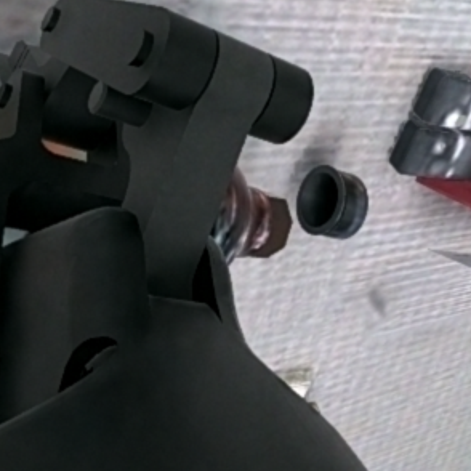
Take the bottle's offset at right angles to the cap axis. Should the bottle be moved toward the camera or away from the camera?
away from the camera

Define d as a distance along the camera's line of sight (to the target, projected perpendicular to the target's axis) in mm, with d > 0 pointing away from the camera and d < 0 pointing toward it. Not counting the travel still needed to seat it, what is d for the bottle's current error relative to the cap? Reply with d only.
-10

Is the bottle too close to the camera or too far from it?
Too close

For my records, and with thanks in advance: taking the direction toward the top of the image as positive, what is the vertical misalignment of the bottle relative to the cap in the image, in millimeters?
-15 mm

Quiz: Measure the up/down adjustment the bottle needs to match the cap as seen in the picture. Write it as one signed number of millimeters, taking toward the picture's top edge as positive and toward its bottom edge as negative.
+15 mm

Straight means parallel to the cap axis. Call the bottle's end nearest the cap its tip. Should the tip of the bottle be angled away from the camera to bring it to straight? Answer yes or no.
no

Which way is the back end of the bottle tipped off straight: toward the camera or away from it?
The back end is tipped toward the camera.

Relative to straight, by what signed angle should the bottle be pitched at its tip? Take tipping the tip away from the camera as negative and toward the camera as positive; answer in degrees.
+9°

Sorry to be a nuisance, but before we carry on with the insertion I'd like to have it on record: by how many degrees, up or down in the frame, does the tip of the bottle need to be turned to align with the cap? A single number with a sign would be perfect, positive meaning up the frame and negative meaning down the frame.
-3°

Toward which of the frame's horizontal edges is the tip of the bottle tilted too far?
Toward the top edge

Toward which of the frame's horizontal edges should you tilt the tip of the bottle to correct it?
Toward the bottom edge
